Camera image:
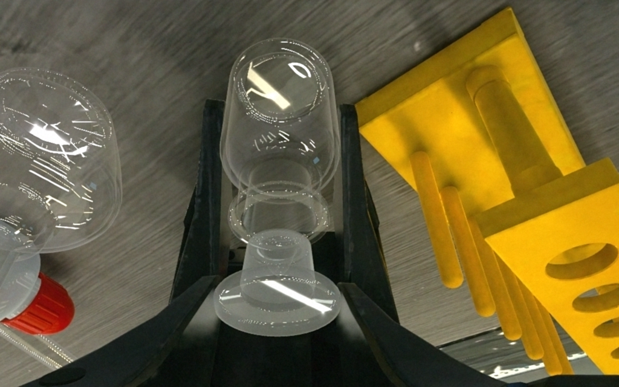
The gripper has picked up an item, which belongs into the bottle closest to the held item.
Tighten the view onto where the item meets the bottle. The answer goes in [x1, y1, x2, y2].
[170, 140, 380, 350]
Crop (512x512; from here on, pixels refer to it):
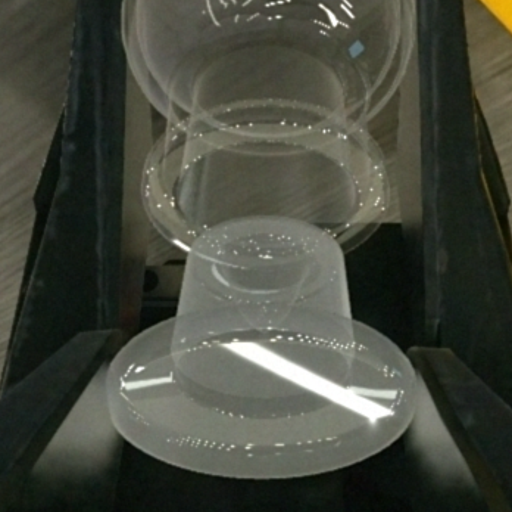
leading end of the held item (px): (265, 262)
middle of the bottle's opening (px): (266, 203)
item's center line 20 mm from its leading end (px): (262, 395)
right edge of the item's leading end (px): (344, 263)
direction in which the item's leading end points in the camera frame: [-0.02, -0.74, 0.67]
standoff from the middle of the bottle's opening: 3.8 mm
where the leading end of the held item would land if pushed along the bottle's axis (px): (266, 240)
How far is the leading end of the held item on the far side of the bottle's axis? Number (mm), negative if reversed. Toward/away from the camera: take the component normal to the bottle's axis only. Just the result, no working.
8.4
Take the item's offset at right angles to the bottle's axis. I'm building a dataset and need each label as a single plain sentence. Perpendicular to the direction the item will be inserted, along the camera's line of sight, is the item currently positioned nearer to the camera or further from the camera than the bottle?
It is positioned further from the camera.
